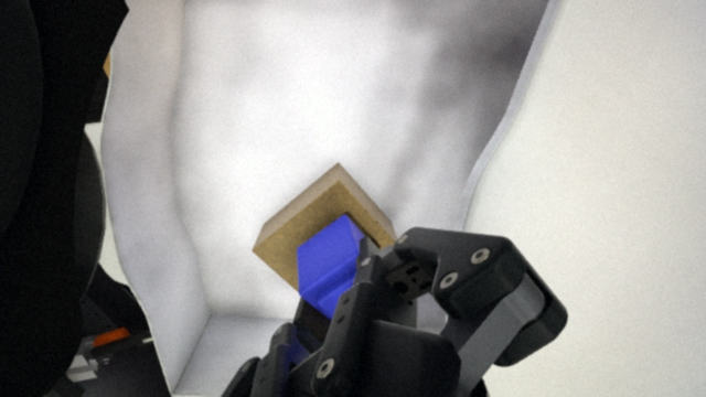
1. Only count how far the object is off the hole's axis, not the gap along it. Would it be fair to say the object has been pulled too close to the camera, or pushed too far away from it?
pulled

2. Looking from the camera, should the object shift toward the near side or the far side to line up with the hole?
Far side

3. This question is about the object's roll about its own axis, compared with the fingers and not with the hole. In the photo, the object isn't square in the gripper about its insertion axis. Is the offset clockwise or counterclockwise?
Clockwise

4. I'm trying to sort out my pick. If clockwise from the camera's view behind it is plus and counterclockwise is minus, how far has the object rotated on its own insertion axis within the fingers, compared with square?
4°

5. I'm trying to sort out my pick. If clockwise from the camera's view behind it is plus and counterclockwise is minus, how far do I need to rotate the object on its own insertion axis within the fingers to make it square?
-4°

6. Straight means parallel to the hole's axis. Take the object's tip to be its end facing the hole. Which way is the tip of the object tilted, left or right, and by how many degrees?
Left, 7 degrees

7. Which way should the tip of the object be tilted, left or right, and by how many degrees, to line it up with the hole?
Right, 7 degrees

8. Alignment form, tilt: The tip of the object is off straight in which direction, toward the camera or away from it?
The tip is off straight by 5° toward the camera.

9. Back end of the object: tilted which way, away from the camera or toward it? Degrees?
Away from the camera, 5°

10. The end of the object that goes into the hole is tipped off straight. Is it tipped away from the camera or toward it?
toward

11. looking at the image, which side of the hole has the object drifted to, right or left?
left

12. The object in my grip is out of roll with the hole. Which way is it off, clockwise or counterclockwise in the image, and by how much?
Clockwise, by 4°.
